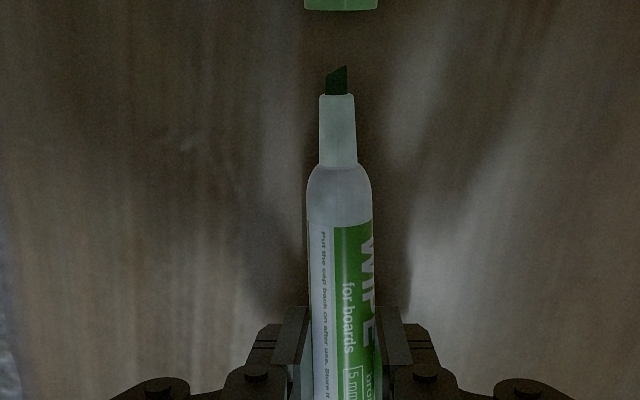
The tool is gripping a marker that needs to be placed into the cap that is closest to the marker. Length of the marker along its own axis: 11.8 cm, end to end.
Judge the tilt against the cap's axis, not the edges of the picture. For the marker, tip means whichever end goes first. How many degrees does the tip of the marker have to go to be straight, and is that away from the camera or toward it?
6°, toward the camera
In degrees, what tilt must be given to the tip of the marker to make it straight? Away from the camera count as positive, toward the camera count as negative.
-6°
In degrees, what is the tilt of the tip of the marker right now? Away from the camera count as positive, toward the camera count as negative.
+6°
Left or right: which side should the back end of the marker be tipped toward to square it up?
Left
